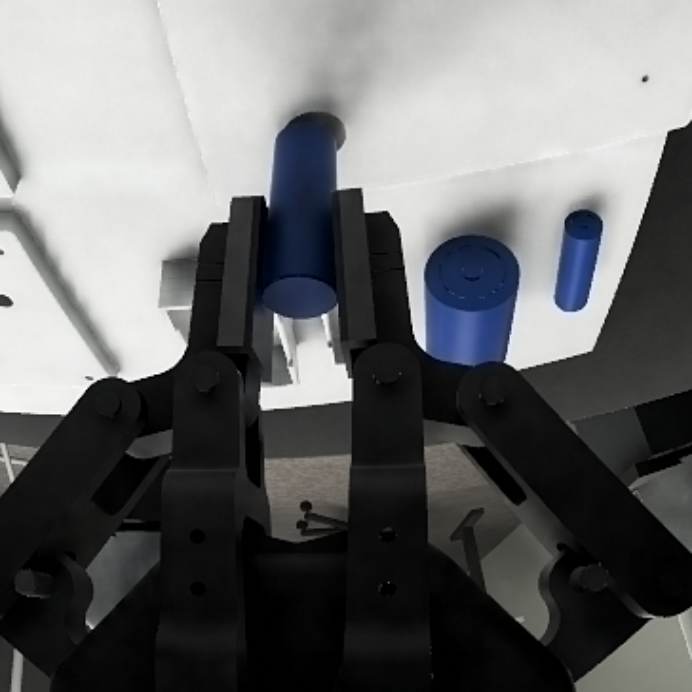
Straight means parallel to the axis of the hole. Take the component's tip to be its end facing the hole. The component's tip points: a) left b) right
b
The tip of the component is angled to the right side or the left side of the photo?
It is angled to the right side.
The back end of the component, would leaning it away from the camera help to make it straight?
Yes
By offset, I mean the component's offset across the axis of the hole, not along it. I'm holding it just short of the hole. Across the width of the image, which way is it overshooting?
To the left.
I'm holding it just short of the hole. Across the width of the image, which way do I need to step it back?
To the right.
